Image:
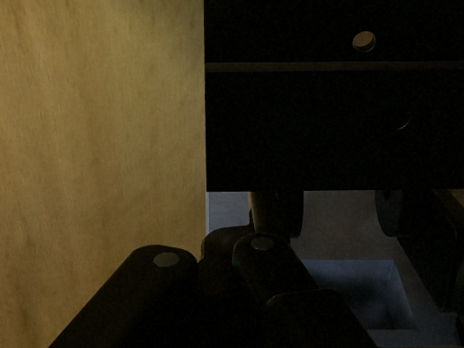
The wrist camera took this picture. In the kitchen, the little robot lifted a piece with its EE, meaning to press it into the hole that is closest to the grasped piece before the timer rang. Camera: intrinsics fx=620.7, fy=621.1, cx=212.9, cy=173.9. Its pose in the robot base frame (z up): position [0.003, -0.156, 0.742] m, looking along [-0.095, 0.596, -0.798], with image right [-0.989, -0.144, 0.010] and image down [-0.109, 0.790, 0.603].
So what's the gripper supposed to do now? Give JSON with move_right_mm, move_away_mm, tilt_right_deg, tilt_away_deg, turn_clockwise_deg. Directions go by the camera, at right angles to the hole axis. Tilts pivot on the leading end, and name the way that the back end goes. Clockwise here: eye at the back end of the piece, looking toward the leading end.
{"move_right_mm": 4.1, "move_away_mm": -7.4, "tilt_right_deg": 0, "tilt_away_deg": 4, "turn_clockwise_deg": 1}

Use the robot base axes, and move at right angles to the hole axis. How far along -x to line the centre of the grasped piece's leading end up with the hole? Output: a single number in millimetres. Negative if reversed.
+1.8

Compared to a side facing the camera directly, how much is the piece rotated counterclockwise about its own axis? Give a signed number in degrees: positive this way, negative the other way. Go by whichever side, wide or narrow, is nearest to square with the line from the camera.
+17

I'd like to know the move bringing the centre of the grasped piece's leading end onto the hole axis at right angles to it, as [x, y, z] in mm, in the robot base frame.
[-1.8, -0.2, 8.3]

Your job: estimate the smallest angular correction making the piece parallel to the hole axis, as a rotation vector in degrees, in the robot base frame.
[4, 0, -1]
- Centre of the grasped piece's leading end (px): (335, 223)
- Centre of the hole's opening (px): (338, 292)
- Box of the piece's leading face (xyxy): [266, 207, 408, 240]
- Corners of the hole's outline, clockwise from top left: (267, 259), (394, 259), (418, 329), (275, 329)
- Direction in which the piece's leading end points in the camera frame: [0.00, 0.76, 0.65]
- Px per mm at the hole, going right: 3.7
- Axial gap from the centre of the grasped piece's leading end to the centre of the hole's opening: 17.9 mm
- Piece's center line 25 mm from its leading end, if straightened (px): (349, 146)
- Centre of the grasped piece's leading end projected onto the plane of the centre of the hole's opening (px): (327, 270)
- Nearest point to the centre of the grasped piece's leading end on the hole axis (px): (347, 245)
